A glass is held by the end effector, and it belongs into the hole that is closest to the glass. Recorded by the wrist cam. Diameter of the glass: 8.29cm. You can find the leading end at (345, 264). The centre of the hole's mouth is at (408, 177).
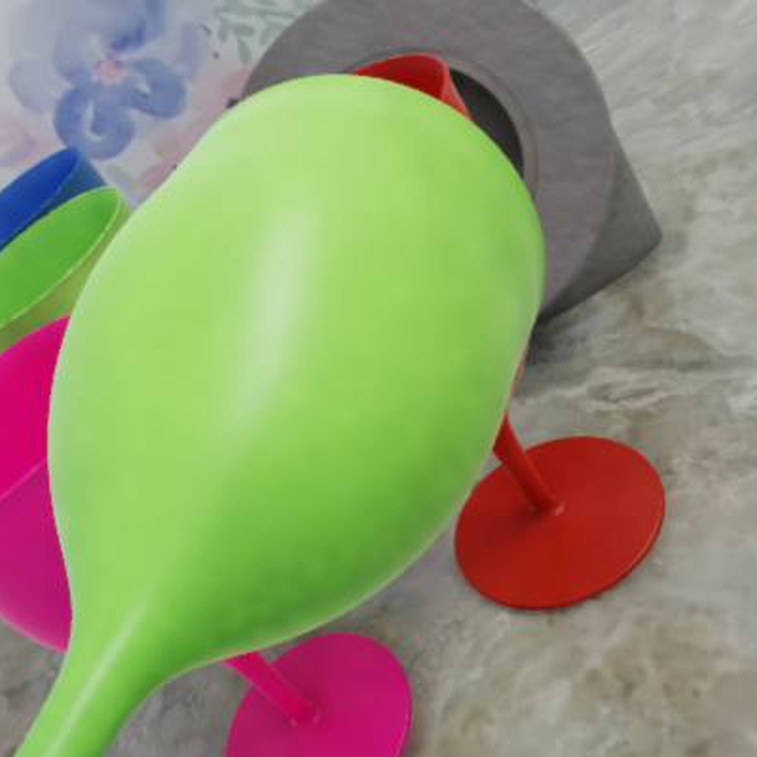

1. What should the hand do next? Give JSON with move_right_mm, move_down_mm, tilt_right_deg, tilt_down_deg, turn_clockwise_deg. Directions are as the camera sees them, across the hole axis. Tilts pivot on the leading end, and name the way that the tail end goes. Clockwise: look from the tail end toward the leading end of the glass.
{"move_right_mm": -1.9, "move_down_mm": 4.8, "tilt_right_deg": 6, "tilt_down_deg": -14, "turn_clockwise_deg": 0}
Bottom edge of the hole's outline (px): (400, 284)
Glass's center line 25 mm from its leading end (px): (312, 321)
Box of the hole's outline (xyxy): [300, 62, 523, 284]
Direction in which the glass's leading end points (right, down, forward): [0.37, -0.54, 0.76]
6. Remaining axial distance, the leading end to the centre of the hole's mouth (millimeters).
Hard to tell from nearly end-on: probably 146 to 185 mm. A look from the side would settle it.
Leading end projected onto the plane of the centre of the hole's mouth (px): (414, 165)
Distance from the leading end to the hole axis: 5.2 mm
